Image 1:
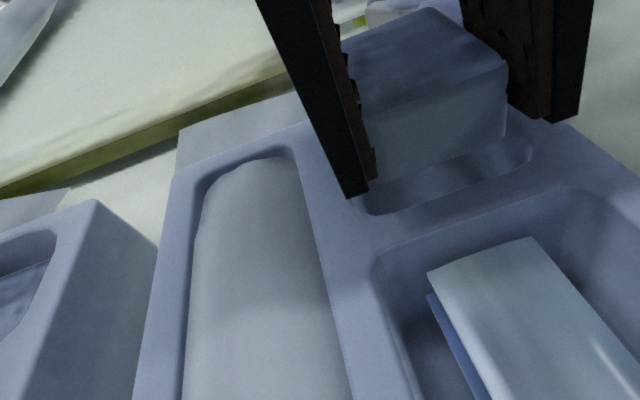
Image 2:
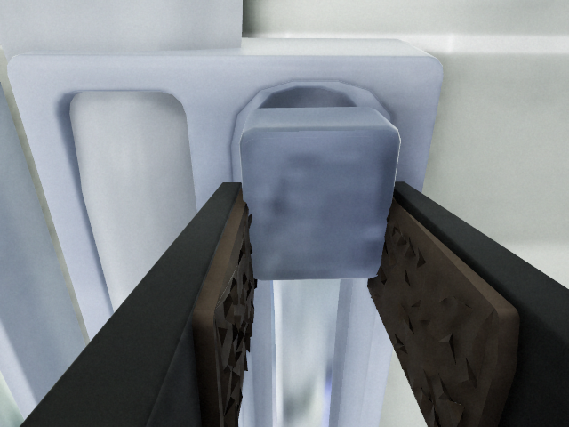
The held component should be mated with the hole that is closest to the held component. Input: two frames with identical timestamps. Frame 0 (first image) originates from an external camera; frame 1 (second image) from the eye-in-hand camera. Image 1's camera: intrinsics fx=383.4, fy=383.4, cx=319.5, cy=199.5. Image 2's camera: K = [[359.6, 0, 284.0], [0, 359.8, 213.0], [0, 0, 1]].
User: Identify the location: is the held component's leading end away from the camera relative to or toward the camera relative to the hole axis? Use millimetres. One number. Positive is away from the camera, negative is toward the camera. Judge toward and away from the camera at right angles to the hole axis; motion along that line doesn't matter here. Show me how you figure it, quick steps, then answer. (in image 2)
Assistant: Image 2: leading end at [310, 177], hole at [311, 178]
Image 1: leading end at [410, 124], hole at [418, 139]
Let g be the gap along the axis, d the offset away from image 2's camera, and s the offset to the right in image 2
s ≈ -0.3 mm
In image 2 it looks -0.2 mm out along the axis: 0.36 g + 0.93 d = -0.2
In image 1 it looks 3.5 mm out along the axis: 0.79 g - 0.53 d + 0.3 s = 3.5
Solving: g = 3.5 mm, d = -1.6 mm
=> -1.6
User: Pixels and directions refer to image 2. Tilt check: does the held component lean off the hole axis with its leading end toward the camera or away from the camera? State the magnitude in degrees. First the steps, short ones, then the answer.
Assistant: If it were straight, the held component would be seen about 21° from end-on
It's seen about 23° from end-on
Its back end leans 23 - 21 = 2° away from the camera, so its leading end points toward the camera
=> toward, 2 degrees
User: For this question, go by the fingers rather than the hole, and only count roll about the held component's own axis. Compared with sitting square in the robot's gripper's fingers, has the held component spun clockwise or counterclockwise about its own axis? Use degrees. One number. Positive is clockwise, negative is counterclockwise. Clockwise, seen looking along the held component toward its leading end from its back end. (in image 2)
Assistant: -1
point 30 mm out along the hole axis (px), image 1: [395, 3]
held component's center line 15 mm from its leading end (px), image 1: [401, 63]
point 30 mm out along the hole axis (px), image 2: [326, 243]
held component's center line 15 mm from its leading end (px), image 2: [317, 208]
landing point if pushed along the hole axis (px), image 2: [309, 172]
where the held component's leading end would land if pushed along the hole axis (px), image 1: [413, 137]
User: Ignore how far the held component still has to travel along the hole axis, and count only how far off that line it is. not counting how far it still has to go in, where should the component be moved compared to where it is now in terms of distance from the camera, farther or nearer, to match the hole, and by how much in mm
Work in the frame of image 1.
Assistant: nearer, 1.3 mm
